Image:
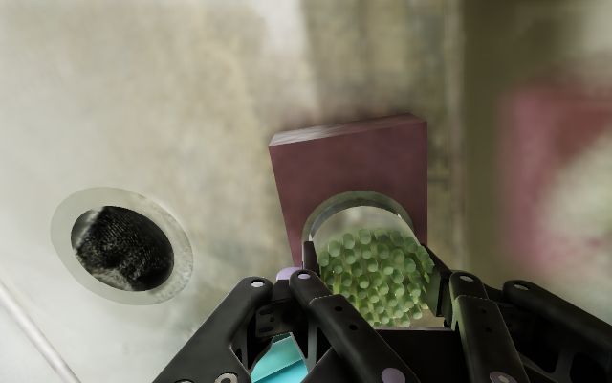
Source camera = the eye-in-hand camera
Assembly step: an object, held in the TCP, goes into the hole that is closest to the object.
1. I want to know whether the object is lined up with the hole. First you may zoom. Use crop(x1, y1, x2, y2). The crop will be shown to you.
crop(290, 150, 450, 310)
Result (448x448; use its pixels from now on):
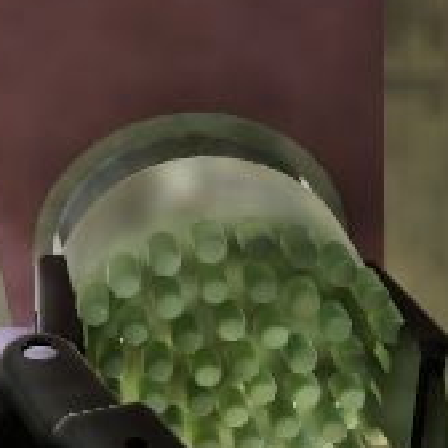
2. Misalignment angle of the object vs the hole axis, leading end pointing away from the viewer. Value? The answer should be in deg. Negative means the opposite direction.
-1
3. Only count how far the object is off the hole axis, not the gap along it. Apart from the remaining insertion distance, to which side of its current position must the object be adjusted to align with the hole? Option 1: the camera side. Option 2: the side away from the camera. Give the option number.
2
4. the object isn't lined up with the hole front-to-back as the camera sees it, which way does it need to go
back, away from the camera
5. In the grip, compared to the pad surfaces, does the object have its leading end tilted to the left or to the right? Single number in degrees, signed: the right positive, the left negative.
0
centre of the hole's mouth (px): (188, 256)
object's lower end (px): (197, 277)
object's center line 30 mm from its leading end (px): (225, 375)
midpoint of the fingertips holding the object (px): (200, 294)
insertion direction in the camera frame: [0.02, -0.40, 0.92]
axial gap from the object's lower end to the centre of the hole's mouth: 15.8 mm
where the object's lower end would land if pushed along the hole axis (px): (187, 237)
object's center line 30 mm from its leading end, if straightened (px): (222, 374)
